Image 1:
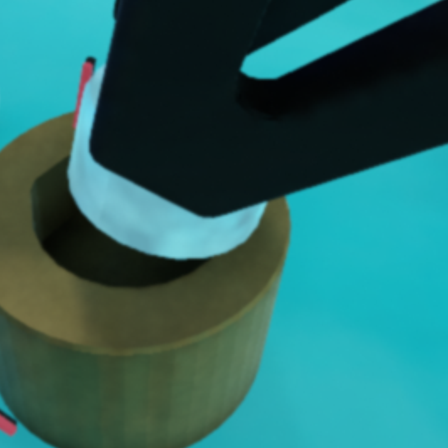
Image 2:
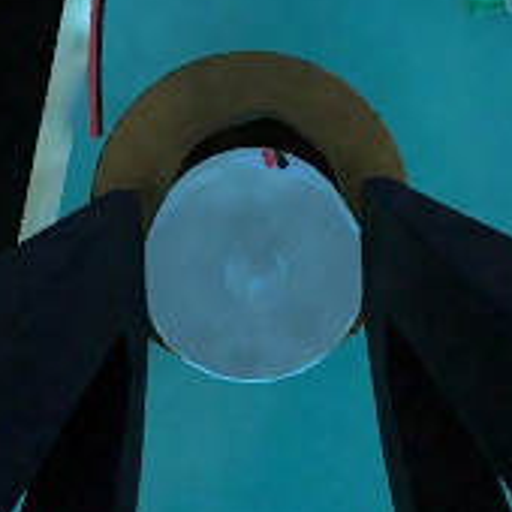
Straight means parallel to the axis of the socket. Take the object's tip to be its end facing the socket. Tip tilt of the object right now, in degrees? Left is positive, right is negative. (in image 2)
+5°
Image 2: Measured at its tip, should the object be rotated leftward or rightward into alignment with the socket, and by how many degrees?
Rightward, 5°
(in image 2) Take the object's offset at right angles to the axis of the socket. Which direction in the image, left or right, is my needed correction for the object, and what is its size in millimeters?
Left, 0.7 mm
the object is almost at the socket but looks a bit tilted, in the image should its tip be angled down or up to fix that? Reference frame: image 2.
its tip should be angled down.
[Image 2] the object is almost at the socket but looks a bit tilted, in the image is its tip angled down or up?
its tip is angled up.
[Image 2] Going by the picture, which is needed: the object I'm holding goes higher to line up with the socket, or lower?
higher
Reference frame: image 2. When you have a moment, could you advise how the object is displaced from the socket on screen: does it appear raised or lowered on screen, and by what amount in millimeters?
Lowered, 4.4 mm
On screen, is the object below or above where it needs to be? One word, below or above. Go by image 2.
below
